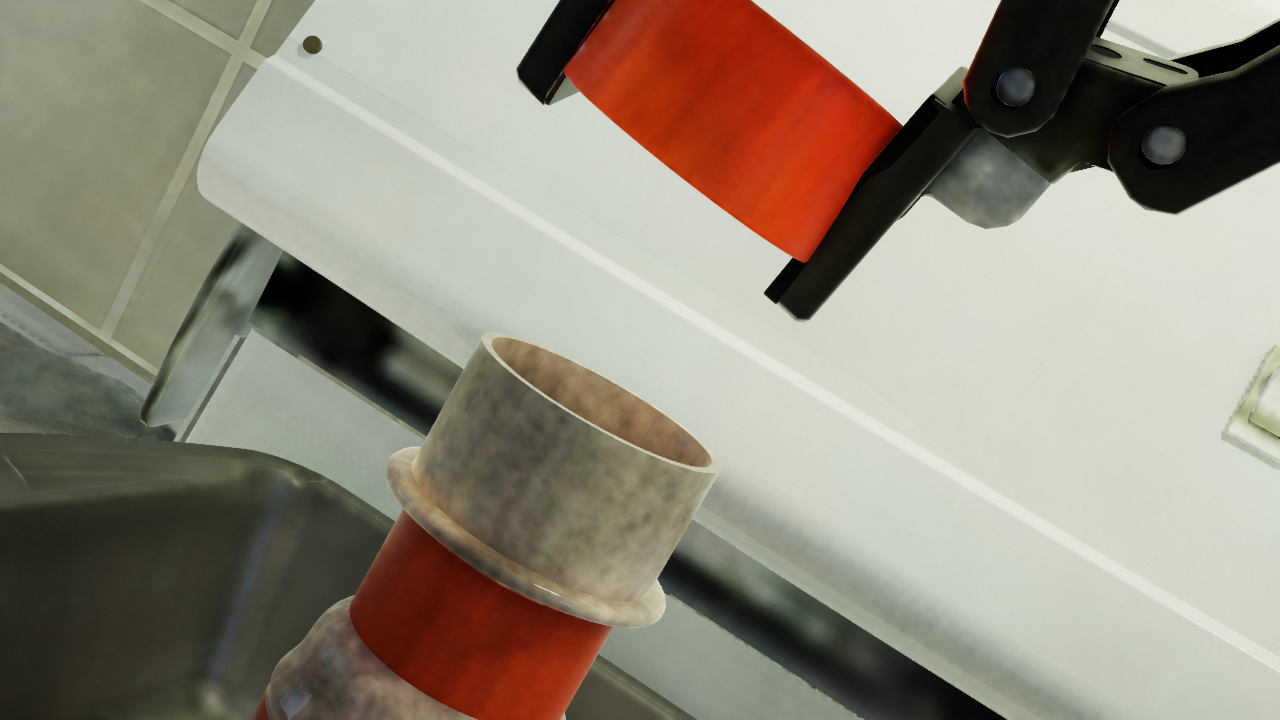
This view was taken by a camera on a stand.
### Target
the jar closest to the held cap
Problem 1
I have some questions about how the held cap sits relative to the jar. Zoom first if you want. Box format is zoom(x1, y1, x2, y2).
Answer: zoom(210, 0, 870, 660)
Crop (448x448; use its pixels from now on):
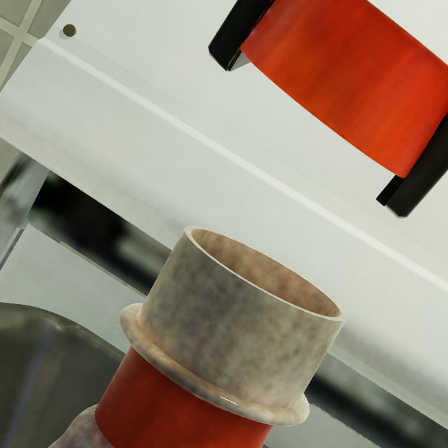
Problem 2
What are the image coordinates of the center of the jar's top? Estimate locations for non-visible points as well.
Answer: [266, 270]
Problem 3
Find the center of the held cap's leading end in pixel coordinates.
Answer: [323, 113]
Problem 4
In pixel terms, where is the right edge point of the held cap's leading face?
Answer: [406, 178]
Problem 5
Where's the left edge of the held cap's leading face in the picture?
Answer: [240, 48]
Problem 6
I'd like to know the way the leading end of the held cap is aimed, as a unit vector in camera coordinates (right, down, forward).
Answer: [-0.61, 0.77, 0.19]
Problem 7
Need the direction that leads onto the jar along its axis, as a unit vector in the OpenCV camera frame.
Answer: [-0.48, 0.86, 0.16]
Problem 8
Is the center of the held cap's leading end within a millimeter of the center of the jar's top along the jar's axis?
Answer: No
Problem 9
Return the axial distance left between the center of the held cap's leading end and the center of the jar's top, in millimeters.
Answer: 34
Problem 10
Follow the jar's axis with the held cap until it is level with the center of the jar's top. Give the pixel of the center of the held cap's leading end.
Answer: [246, 256]
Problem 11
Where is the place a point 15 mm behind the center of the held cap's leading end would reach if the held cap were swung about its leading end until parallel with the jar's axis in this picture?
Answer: [359, 48]
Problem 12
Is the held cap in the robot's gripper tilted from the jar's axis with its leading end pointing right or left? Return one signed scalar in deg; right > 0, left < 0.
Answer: -9
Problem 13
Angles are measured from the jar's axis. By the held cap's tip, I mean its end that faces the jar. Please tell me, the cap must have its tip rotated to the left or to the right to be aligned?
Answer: To the right.
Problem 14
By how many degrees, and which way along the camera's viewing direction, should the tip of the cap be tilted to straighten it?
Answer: 2° toward the camera
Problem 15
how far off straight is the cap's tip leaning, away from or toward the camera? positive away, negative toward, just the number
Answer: +2°
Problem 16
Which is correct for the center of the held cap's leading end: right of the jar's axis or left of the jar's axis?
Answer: Left
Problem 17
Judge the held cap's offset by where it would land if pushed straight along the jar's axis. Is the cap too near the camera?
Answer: No
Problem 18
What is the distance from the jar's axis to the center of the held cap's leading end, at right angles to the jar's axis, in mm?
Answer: 6
